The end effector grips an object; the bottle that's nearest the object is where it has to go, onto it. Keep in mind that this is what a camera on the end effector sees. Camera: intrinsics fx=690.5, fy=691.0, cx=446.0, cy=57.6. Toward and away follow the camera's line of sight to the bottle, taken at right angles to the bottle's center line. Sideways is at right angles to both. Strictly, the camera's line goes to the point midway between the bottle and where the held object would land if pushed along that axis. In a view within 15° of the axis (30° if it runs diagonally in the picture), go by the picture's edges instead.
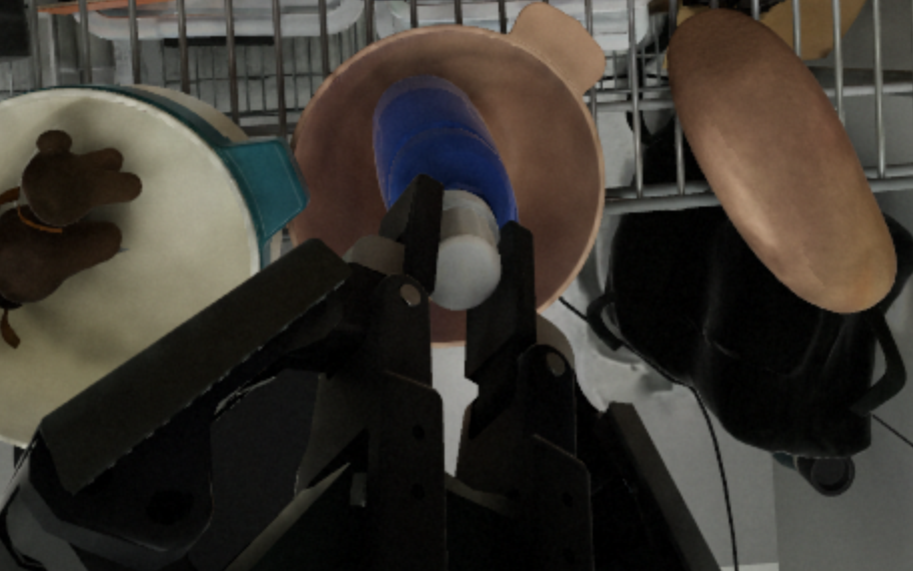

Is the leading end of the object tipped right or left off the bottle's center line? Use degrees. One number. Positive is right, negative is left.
4

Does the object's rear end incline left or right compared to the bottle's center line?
left

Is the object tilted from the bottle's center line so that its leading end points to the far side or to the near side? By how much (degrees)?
near side, 8°

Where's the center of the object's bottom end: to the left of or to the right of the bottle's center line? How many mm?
left, 4 mm

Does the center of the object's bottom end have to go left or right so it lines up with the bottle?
right

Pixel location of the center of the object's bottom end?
[451, 231]

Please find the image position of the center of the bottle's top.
[462, 223]

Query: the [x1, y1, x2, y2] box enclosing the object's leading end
[406, 189, 495, 272]

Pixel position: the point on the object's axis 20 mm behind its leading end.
[460, 265]

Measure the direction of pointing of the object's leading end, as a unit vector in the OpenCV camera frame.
[-0.11, -0.17, 0.98]

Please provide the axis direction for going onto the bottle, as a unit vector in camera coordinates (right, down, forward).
[-0.11, -0.02, 0.99]

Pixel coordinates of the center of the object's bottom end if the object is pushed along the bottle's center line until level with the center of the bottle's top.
[449, 227]
